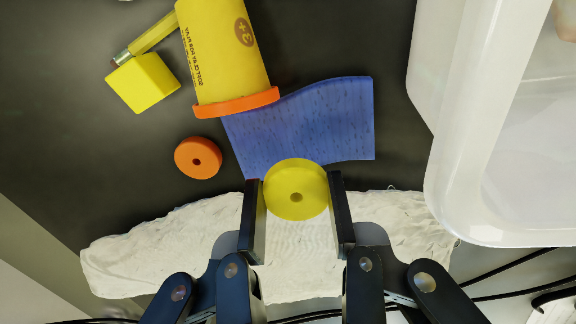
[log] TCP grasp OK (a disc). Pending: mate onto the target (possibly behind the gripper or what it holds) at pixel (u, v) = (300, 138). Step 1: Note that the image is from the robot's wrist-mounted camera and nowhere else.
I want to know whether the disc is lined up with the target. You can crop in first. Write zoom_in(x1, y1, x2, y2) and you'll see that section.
zoom_in(220, 0, 490, 270)
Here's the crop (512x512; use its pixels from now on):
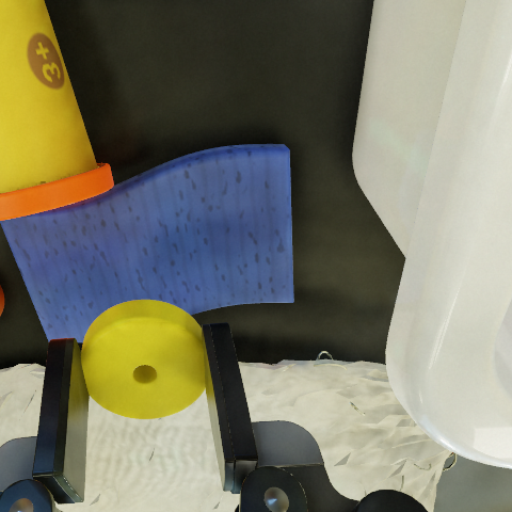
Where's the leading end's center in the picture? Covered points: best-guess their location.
[144, 350]
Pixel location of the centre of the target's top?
[152, 261]
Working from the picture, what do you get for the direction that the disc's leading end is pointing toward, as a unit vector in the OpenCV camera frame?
[0.02, -0.54, 0.84]
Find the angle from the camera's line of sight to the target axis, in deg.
27
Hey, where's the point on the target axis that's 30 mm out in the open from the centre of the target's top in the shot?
[152, 303]
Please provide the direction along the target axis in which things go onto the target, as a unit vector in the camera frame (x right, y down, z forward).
[0.03, -0.55, 0.84]
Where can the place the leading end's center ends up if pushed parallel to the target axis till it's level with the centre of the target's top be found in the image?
[145, 267]
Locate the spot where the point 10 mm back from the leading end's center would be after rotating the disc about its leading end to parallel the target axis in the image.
[144, 373]
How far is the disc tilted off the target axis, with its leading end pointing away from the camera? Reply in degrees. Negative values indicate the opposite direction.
1
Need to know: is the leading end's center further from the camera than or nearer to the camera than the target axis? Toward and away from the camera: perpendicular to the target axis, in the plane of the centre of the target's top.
further
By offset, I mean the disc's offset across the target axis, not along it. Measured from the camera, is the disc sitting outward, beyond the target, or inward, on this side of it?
Outward
